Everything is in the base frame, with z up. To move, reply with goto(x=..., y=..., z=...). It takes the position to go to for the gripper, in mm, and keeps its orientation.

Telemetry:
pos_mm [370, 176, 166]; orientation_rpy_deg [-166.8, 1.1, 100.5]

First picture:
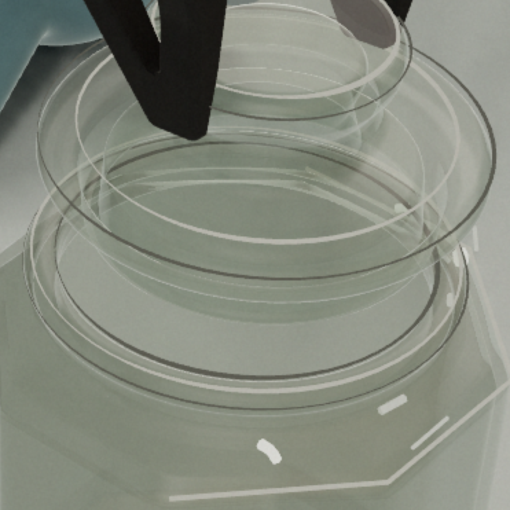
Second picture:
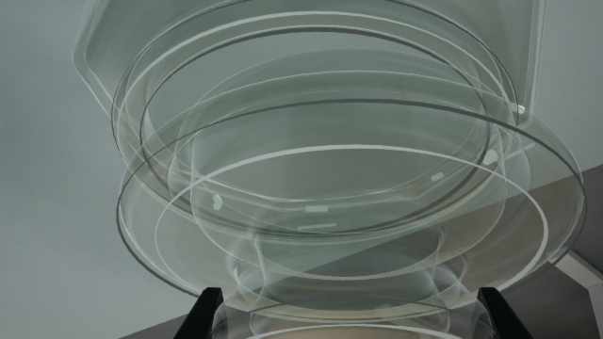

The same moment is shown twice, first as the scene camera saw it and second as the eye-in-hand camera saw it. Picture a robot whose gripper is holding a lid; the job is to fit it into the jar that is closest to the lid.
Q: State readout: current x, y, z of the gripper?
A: [370, 176, 166]
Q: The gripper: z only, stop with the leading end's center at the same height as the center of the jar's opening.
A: goto(x=370, y=176, z=161)
